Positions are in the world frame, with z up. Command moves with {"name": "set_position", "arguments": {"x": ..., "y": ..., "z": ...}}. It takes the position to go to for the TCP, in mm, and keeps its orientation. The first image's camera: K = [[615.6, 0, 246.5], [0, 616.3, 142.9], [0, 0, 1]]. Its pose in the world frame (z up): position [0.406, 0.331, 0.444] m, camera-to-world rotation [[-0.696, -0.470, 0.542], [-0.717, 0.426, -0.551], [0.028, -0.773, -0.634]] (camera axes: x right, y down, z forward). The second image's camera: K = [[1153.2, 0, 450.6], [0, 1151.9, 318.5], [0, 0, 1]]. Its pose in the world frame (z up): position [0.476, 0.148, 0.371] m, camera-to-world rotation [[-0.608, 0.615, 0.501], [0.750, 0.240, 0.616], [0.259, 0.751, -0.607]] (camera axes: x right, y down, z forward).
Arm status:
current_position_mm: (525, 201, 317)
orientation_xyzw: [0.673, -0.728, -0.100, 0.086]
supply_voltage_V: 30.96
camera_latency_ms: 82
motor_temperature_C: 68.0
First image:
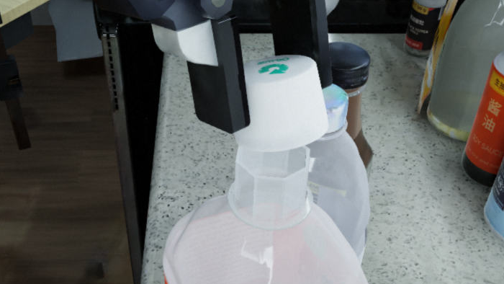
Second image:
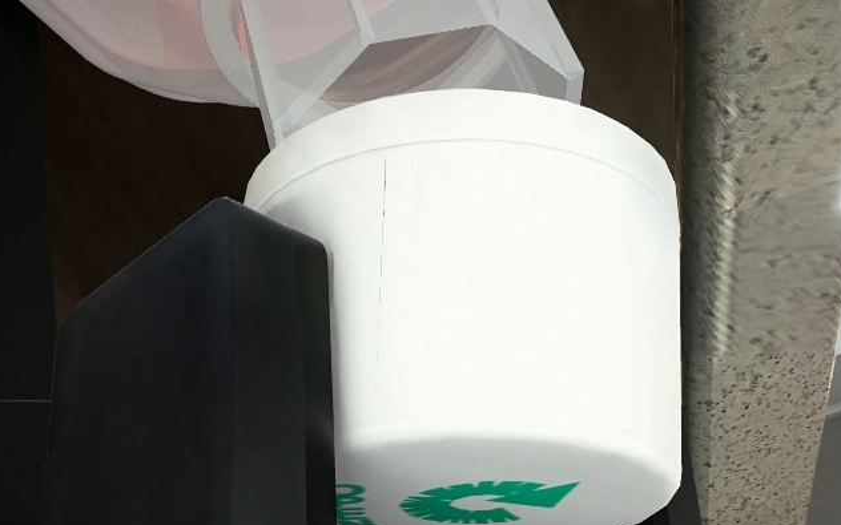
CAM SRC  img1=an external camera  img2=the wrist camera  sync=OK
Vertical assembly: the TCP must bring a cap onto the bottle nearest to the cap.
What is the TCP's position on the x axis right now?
525
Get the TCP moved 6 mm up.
{"name": "set_position", "arguments": {"x": 525, "y": 201, "z": 323}}
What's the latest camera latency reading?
82 ms
